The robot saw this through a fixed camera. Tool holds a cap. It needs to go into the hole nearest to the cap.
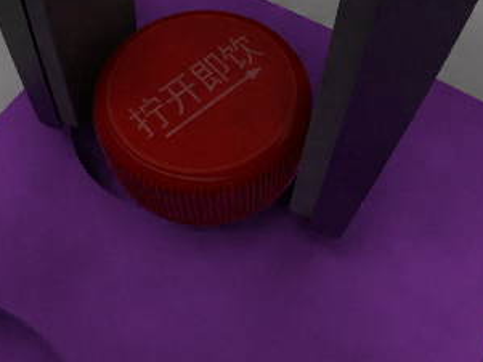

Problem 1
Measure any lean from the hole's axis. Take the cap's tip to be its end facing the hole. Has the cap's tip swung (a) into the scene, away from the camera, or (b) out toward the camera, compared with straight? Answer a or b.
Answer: a
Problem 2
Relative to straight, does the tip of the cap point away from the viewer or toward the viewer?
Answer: away
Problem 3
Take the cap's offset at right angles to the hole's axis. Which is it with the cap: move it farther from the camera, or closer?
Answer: Move it farther from the camera, 5.2 mm.
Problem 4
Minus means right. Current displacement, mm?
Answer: -4.0 mm
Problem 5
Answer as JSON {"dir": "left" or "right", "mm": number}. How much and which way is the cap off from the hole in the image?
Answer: {"dir": "right", "mm": 4.0}
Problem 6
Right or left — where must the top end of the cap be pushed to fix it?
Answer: It must be pushed to the right.
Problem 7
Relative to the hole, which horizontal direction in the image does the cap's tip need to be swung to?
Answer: Left
